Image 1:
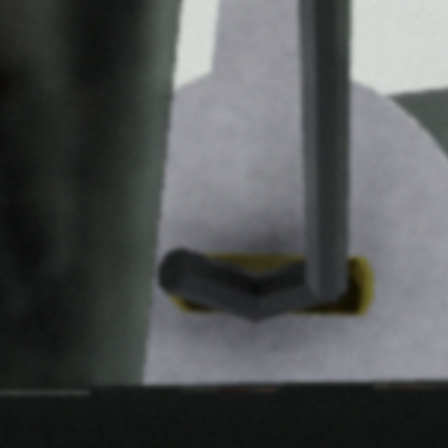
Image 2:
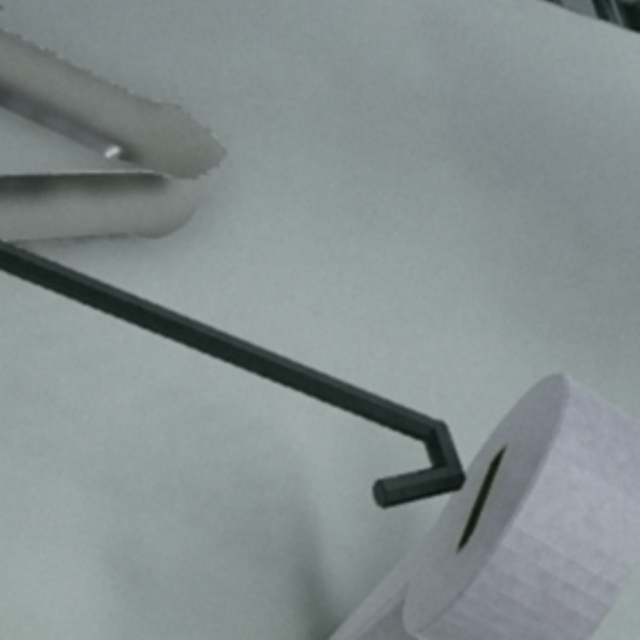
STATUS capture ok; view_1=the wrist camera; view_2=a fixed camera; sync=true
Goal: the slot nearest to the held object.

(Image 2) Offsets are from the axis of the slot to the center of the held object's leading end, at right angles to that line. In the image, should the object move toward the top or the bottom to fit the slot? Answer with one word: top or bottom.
bottom
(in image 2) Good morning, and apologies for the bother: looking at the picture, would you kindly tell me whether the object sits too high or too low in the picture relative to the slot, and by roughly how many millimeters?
Too high, by 0.8 mm
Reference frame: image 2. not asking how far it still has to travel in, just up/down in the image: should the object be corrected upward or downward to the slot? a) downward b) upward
a
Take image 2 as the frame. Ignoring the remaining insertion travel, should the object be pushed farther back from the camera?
Yes.
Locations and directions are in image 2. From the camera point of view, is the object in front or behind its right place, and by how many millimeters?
In front, 3.0 mm
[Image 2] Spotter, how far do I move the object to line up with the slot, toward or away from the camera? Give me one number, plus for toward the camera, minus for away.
-3.0 mm
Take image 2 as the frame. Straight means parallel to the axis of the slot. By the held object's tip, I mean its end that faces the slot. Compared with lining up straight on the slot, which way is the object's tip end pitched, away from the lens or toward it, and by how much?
Toward the lens, 6°
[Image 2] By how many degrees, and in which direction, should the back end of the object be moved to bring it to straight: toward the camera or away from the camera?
6°, toward the camera
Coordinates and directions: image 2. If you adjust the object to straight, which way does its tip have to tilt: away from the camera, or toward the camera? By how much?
Away from the camera, 6 degrees
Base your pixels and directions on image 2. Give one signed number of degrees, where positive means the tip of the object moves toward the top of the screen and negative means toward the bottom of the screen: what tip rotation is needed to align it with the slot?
-8
